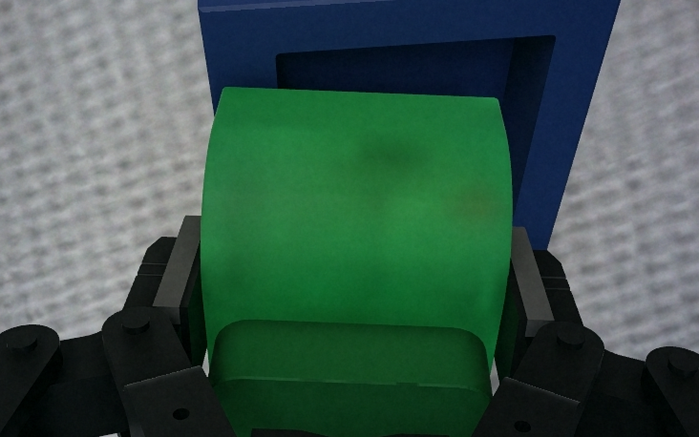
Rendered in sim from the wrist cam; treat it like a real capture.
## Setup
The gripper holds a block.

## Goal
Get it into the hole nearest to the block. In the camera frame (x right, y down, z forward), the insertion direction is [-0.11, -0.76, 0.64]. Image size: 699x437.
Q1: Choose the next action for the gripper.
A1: Swing the block's rear end 6° right and 13° to the far side, pivoting on its leading end. Roll it 2° counterclockwise, as seen from its rear end. Move the block 15.9 mm right and 2.2 mm to the near side. Then guide it straight in.
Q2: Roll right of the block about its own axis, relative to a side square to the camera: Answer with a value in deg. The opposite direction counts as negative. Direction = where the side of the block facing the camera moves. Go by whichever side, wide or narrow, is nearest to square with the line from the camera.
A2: 1
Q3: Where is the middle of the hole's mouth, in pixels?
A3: x=409, y=146
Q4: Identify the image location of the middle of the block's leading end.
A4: x=355, y=204
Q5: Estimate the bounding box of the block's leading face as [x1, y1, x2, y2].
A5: [221, 86, 499, 301]
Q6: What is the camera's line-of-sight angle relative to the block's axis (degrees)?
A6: 36°
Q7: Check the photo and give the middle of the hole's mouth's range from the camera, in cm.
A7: 21.7 cm
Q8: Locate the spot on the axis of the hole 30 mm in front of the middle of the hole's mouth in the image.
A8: x=429, y=237
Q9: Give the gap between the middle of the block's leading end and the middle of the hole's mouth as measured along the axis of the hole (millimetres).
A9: 13.6 mm
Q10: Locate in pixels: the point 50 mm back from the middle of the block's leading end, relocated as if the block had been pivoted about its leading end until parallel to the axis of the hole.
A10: x=383, y=382
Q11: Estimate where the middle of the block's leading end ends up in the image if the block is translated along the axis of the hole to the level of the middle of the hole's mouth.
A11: x=348, y=164
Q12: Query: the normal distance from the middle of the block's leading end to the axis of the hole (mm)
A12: 16.1 mm
